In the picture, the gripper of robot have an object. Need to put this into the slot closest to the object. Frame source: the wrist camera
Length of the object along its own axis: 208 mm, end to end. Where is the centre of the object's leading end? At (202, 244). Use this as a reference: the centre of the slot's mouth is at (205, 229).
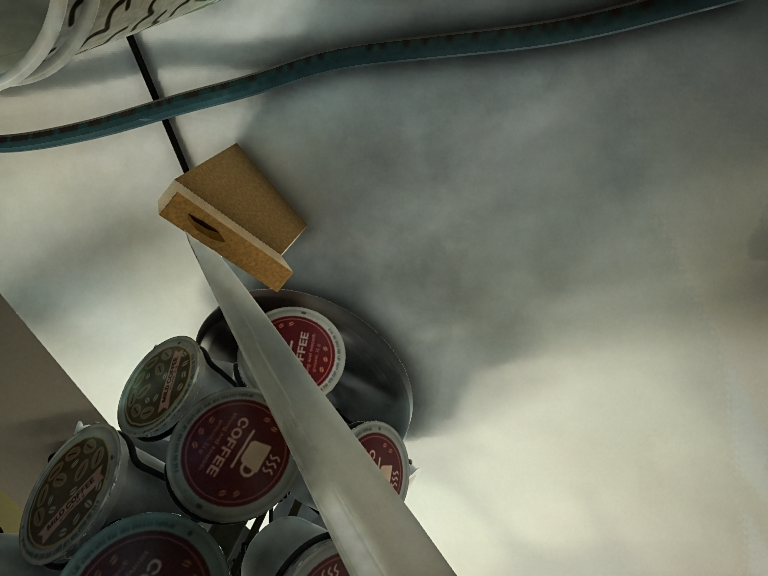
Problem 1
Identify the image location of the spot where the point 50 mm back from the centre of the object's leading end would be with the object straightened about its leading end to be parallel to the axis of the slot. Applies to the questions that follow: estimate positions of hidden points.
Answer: (218, 298)

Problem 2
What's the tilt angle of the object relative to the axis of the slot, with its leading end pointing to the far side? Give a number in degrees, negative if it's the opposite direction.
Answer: -4

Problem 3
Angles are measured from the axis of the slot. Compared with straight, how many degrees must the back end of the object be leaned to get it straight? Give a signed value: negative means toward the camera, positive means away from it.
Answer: -4°

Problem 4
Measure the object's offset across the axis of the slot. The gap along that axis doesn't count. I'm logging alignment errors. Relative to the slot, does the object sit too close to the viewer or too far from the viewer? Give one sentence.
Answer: It sits too close to the viewer.

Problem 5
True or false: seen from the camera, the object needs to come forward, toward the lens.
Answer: False

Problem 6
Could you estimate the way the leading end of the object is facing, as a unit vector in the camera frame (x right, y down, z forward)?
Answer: [-0.47, -0.41, 0.78]

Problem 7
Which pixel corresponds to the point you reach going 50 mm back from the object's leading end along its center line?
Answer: (236, 305)

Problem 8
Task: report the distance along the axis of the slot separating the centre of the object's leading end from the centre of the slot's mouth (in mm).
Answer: 24.6 mm

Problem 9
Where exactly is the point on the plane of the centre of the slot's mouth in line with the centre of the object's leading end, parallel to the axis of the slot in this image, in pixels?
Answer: (196, 225)
